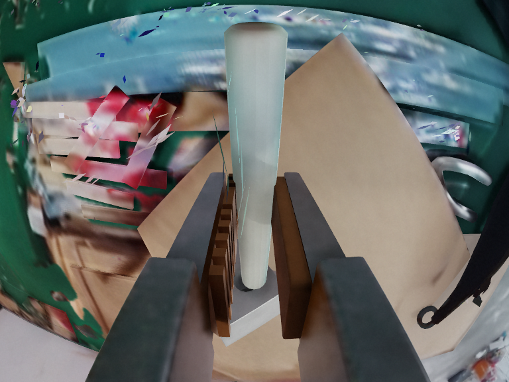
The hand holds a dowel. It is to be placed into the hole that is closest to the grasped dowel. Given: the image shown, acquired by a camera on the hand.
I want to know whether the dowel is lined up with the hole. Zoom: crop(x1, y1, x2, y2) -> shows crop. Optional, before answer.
crop(200, 210, 300, 310)
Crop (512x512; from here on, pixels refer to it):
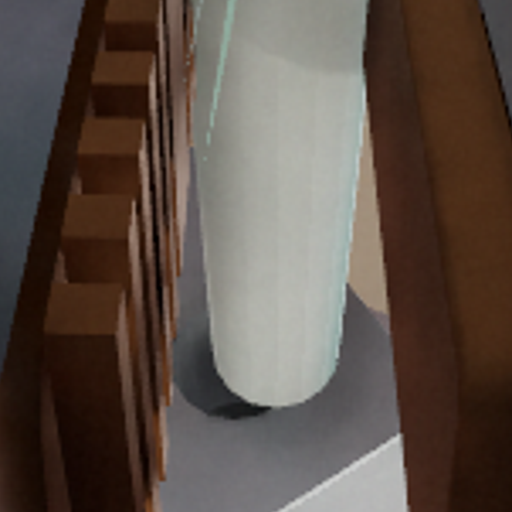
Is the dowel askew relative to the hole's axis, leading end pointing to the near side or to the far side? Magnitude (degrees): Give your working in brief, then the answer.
If it were straight, the dowel would be seen about 26° from end-on
It's seen about 23° from end-on
Its back end leans 26 - 23 = 3° to the near side, so its leading end points to the far side
Answer: Far side, 3°
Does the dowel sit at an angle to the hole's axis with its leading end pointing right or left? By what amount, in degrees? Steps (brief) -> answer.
Leading end at (275, 353)
30 mm back along its center line: (277, 176)
If it were straight, that would be at (274, 156)
The difference has a component of 2.1 px right
At about 15.08 px/mm, that's 2.1 / 15.08 = 0.1 mm
Its back end leans asin(0.1 / 30) = 0° that way
Answer: 0°
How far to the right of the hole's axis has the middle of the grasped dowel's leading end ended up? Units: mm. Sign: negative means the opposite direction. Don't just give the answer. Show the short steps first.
Leading end at (275, 353), hole at (235, 360)
Gap along the axis ≈ 2.2 mm
Pushed straight in, it lands at (276, 364)
Its miss has a component of 40.8 px right
Scale that way ≈ 11.59 px/mm
Offset = 40.8 / 11.59 = 3.5 mm
Answer: 3.5
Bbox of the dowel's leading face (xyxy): [213, 297, 338, 411]
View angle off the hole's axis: 26°
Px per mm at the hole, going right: 11.6
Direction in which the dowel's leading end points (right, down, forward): [0.00, 0.67, 0.74]
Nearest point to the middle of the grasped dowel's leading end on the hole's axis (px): (234, 349)
